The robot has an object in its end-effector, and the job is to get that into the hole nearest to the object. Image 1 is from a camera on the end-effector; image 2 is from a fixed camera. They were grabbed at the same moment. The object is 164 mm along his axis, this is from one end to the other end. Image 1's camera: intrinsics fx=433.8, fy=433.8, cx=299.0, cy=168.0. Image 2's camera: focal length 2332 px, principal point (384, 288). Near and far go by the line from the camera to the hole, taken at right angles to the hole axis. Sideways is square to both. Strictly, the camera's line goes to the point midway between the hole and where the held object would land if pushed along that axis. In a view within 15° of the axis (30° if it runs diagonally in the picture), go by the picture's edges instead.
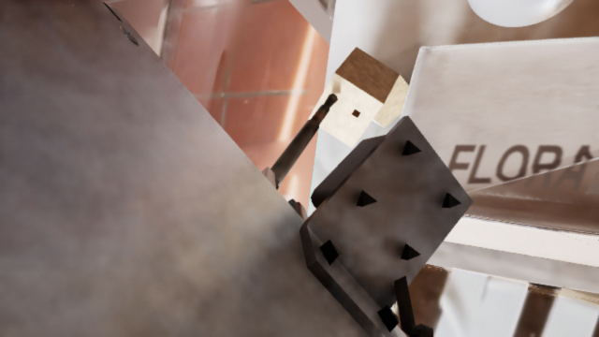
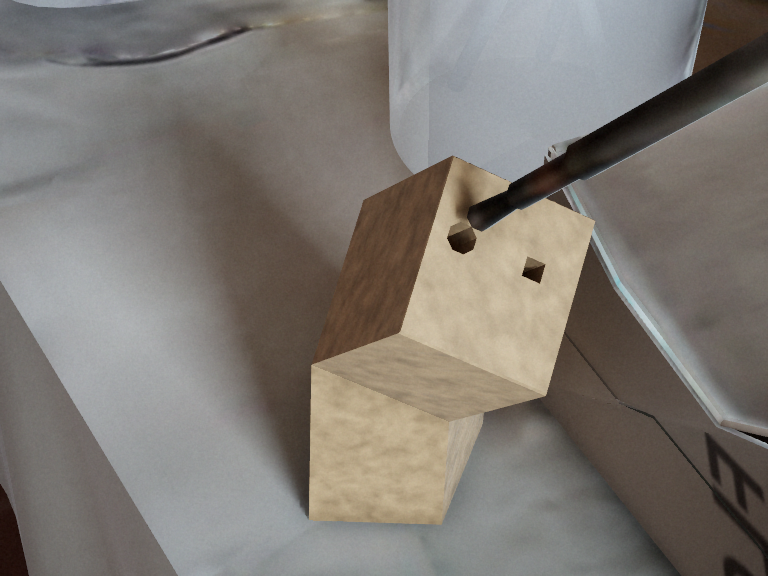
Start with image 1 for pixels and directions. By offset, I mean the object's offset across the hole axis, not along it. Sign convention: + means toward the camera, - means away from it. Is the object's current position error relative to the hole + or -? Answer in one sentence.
The error is +.
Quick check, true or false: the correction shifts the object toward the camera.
False
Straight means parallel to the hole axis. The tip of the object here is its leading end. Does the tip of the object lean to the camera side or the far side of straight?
It leans to the far side, by 5°.
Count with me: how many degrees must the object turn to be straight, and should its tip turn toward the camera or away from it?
5 degrees, toward the camera.
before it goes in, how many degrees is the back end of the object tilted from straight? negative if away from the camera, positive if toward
+5°
